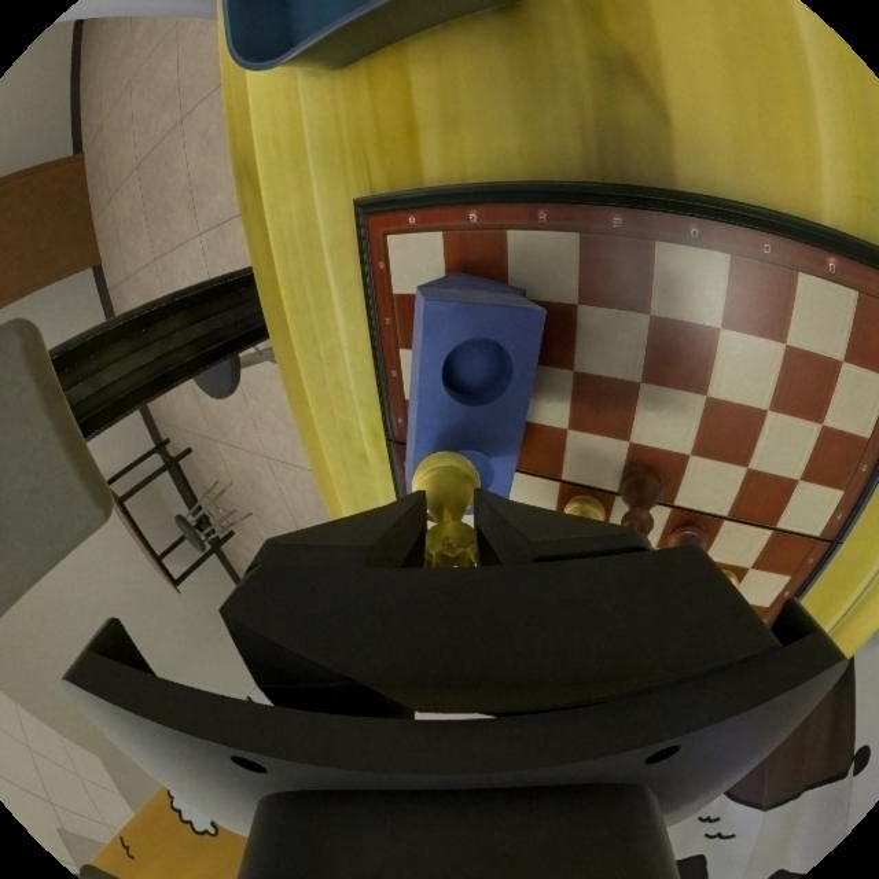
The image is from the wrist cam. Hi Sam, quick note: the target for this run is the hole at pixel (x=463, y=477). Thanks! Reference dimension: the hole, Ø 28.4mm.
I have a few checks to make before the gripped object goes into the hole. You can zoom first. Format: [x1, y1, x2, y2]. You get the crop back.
[270, 320, 540, 590]
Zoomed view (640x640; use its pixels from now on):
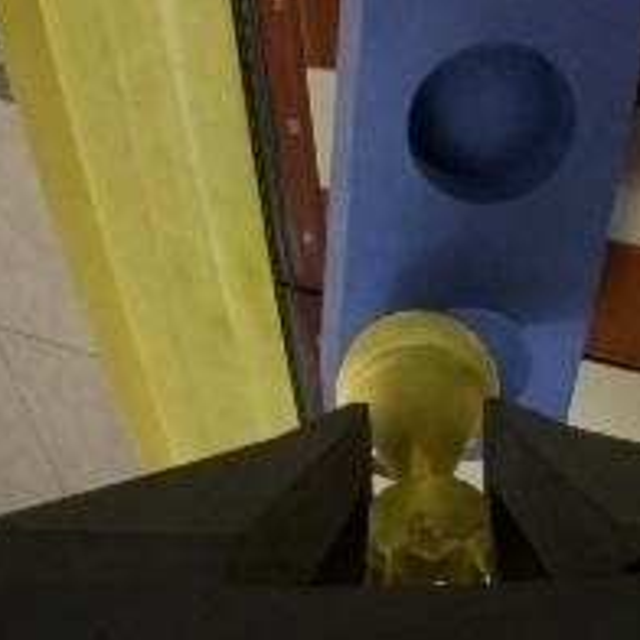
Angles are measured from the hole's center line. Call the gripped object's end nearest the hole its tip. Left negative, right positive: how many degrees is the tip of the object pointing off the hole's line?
6.0°
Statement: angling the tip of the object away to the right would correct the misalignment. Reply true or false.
false
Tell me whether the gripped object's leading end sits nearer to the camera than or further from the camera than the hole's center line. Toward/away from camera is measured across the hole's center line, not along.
nearer
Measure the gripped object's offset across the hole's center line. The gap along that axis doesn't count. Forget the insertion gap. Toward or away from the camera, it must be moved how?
Away from the camera
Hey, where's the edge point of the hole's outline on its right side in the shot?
(531,350)
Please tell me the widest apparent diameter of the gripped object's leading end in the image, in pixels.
145 px
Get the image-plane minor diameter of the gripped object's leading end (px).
114 px
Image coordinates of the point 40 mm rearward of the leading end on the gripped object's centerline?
(432,556)
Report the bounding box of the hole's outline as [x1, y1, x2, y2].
[383, 307, 532, 431]
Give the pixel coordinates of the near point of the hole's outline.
(441,311)
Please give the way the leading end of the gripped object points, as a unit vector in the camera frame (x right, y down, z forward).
[-0.04, -0.54, 0.84]
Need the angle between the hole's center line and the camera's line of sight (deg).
37.4°
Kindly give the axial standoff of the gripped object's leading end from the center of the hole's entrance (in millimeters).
17.0 mm
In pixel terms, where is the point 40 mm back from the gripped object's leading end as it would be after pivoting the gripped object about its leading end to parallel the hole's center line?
(462,544)
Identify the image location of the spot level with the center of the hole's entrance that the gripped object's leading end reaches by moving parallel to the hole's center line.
(400,312)
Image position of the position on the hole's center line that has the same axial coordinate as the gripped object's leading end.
(477,429)
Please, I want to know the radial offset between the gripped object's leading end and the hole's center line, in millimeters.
18.0 mm
